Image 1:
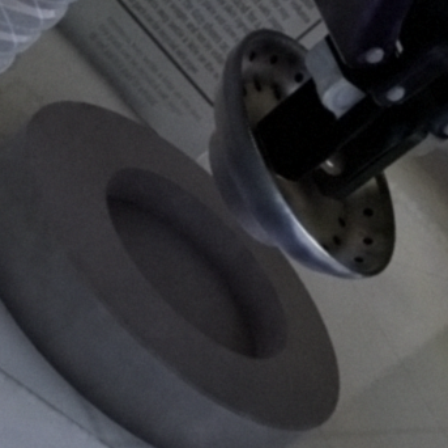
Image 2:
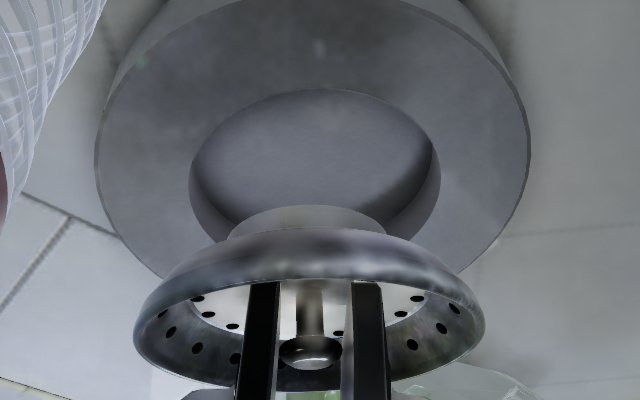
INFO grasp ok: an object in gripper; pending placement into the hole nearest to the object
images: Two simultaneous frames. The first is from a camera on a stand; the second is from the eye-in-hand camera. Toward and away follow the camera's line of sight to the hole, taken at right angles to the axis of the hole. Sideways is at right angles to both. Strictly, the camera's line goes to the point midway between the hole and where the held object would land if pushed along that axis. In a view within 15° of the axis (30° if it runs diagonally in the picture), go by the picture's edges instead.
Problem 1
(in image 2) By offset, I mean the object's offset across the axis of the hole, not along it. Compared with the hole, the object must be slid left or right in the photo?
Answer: Right
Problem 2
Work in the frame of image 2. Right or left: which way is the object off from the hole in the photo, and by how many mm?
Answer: Left, 3.0 mm
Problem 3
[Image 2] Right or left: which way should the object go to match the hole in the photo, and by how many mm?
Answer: Right, 3.0 mm
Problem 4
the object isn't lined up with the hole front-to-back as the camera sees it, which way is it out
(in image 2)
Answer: forward, toward the camera
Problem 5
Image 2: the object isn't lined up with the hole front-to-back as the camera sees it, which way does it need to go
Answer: back, away from the camera
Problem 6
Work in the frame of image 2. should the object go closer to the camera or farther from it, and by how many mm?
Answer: farther from the camera, 8.4 mm
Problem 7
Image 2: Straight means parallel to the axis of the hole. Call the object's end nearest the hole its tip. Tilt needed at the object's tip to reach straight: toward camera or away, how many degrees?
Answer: Away, 16°
